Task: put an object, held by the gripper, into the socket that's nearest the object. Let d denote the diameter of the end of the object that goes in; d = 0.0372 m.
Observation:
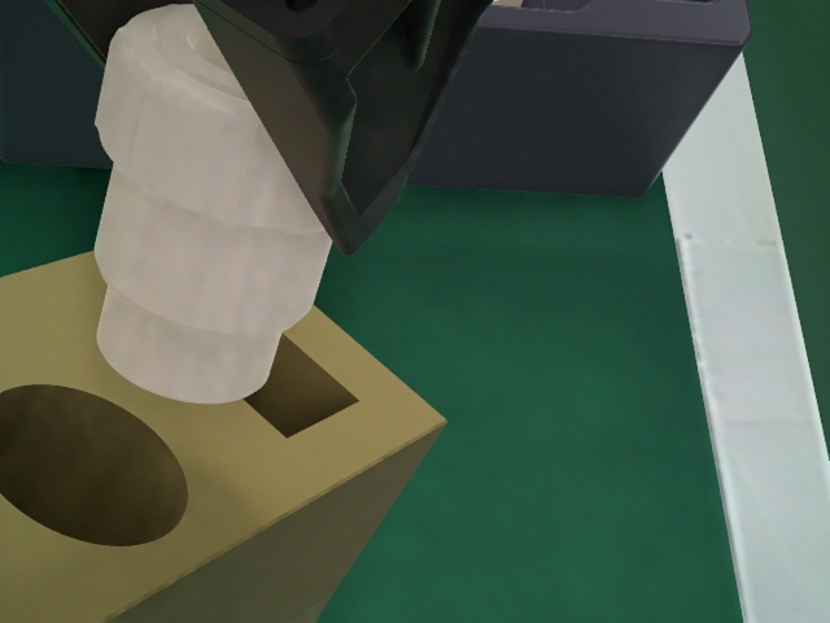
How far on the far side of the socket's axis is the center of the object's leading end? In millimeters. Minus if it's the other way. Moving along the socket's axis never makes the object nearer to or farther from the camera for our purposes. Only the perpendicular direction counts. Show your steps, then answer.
Leading end at (183, 354), socket at (83, 462)
Gap along the axis ≈ 21.5 mm
Pushed straight in, it lands at (133, 443)
Its miss has a component of 39.4 px further from the camera
Scale that way ≈ 3.51 px/mm
Offset = 39.4 / 3.51 = 11.2 mm
Answer: 11.2
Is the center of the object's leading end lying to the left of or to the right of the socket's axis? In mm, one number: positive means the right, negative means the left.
6.2
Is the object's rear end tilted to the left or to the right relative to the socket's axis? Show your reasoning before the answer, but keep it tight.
Leading end at (183, 354)
30 mm back along its center line: (224, 201)
If it were straight, that would be at (258, 217)
The difference has a component of 37.4 px to the left
At about 6.2 px/mm, that's 37.4 / 6.2 = 6.0 mm
Its rear end leans asin(6.0 / 30) = 12° that way, so its leading end points to the right
Answer: Left
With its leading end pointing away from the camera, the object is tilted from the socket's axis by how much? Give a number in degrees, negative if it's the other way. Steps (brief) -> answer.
If it were straight, the object would be seen about 57° from end-on
It's seen about 58° from end-on
Its rear end leans 58 - 57 = 1° further from the camera, so its leading end points nearer to the camera
Answer: -1
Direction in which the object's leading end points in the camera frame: [-0.29, 0.83, 0.47]
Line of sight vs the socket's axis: 52°
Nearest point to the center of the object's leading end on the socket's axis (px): (132, 369)
